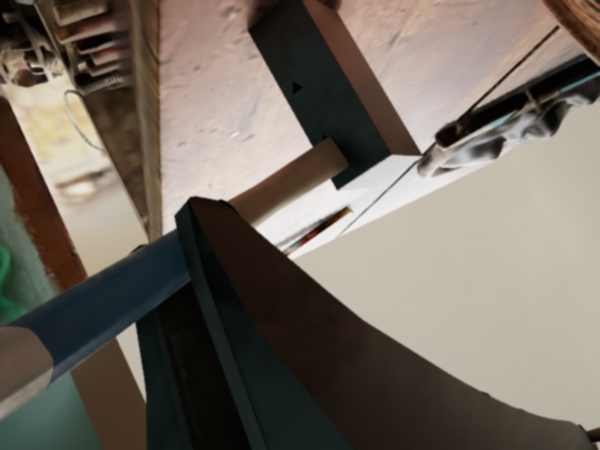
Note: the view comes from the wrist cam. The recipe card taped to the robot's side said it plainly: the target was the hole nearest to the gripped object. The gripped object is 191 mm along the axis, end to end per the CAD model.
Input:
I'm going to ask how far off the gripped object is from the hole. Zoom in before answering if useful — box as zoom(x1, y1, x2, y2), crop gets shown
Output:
zoom(270, 100, 370, 200)
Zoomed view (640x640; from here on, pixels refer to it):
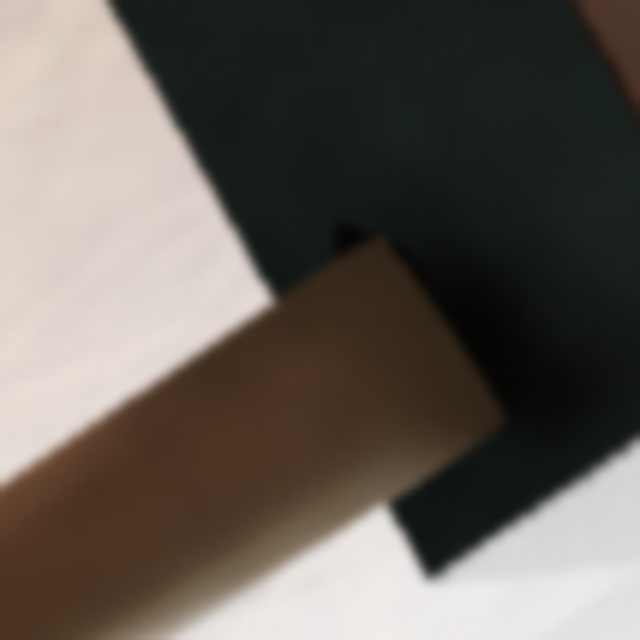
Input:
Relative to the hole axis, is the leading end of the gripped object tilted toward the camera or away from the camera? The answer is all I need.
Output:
away
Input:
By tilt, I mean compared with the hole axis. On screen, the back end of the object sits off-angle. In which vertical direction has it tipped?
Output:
Down
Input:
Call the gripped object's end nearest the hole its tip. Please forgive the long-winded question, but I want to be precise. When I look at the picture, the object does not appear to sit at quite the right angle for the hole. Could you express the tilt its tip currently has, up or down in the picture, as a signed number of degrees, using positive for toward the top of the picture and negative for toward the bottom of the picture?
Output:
+11°
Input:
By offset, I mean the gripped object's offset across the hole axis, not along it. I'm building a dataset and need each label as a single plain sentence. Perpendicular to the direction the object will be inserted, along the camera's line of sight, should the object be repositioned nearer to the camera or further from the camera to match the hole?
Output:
It should be repositioned further from the camera.
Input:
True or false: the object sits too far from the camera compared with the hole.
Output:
False
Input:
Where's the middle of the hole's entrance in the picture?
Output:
(391, 319)
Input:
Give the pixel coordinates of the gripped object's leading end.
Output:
(443, 327)
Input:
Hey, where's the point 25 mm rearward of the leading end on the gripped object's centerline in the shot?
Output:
(312, 414)
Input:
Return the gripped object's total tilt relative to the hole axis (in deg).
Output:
14 degrees
